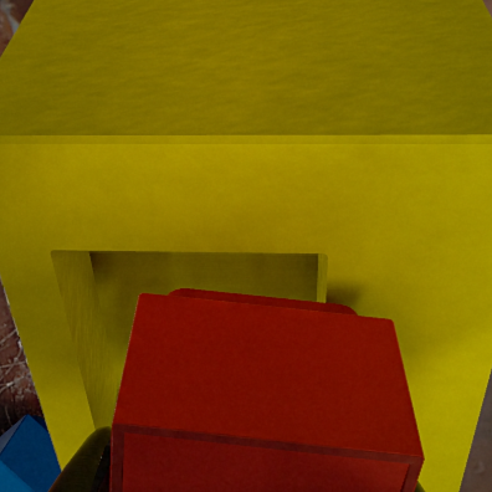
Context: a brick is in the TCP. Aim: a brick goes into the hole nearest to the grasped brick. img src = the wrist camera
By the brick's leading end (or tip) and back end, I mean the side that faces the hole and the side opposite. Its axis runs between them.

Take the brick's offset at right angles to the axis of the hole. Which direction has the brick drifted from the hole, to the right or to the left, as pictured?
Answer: It has drifted to the right.

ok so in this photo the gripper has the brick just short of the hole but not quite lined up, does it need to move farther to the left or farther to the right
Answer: farther to the left

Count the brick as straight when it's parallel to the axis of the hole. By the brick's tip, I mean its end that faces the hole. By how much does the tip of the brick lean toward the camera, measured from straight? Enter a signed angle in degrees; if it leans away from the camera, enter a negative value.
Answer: -7°

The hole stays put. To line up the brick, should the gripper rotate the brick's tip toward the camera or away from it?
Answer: Rotate the tip 7° toward the camera.

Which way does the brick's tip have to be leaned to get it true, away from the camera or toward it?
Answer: Toward

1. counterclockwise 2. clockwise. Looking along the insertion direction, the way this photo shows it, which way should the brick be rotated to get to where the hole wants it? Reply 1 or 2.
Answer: 1

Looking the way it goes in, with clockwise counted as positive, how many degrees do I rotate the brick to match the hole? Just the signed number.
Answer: -7

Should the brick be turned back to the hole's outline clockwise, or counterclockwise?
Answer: counterclockwise
